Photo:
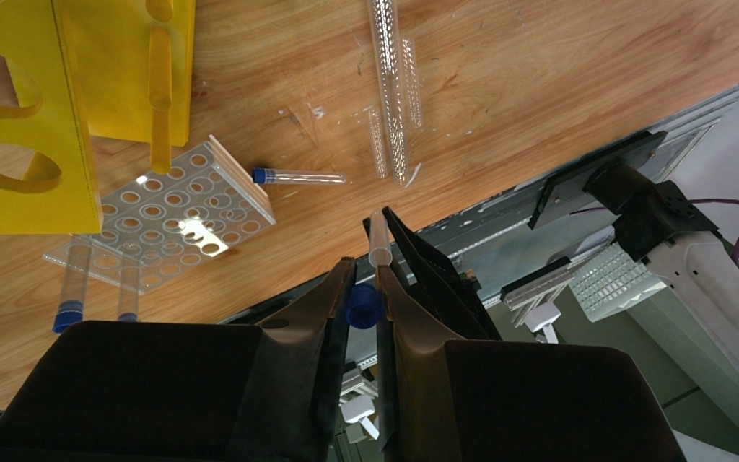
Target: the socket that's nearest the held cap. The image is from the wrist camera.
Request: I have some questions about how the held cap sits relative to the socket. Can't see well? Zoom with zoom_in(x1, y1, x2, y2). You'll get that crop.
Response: zoom_in(320, 230, 420, 330)
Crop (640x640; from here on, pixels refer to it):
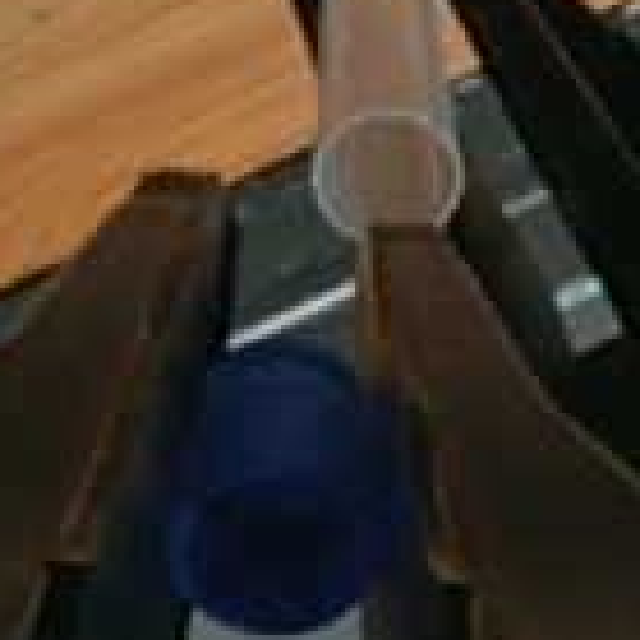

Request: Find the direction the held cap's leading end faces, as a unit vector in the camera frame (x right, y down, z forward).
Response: [0.02, -0.39, 0.92]

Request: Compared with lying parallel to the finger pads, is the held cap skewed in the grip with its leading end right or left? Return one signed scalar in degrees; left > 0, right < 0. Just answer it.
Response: -0.1

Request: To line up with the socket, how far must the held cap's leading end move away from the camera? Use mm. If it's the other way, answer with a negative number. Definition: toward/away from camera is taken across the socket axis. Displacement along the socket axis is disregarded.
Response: -1

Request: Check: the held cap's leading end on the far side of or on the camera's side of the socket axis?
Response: Far side

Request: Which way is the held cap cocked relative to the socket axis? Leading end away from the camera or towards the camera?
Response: Towards

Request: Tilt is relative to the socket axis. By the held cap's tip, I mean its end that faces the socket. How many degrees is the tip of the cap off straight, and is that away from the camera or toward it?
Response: 2.3°, toward the camera

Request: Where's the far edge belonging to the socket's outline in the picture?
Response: [386, 240]

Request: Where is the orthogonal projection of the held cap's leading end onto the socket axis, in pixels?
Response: [397, 374]

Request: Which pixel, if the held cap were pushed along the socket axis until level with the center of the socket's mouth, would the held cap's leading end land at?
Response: [293, 193]

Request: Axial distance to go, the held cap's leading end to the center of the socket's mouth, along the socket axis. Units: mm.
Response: 30 mm

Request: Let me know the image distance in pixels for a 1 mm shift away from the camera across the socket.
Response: 11.2

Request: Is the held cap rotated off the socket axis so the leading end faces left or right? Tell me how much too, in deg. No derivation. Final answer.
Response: Right, 0.7°

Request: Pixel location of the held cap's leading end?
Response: [283, 392]

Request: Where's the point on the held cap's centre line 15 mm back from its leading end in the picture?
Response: [273, 534]

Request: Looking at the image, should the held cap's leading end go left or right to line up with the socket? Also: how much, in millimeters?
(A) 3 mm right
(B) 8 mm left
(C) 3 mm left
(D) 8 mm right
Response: D

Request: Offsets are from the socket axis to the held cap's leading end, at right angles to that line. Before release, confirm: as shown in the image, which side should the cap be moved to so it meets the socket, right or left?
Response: Right

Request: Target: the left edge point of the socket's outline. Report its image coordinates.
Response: [317, 177]

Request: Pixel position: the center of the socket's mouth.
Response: [387, 177]
